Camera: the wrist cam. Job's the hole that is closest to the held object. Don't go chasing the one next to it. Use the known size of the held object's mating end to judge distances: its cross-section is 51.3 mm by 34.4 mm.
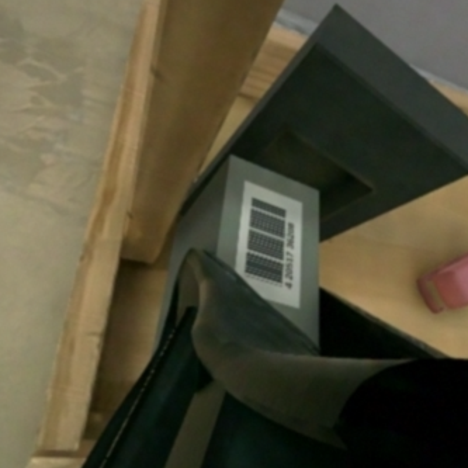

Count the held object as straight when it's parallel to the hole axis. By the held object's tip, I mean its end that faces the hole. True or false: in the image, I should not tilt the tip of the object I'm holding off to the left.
True
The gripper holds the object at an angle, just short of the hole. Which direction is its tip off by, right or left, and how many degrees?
Left, 16.2 degrees
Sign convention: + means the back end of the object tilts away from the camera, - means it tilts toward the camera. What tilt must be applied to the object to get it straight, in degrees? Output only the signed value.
+6.5
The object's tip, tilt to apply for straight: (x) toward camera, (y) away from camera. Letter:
x
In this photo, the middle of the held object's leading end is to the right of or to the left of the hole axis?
Left
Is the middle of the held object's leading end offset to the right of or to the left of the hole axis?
Left
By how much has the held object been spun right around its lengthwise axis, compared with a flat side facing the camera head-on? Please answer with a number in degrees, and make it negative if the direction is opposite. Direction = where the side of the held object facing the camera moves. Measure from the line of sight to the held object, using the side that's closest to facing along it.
24.2
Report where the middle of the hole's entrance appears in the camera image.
(289, 190)
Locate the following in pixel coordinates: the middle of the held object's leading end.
(241, 209)
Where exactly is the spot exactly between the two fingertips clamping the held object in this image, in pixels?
(274, 257)
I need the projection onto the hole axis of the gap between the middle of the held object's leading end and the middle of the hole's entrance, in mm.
16.4
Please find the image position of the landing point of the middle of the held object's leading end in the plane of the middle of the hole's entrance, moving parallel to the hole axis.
(257, 177)
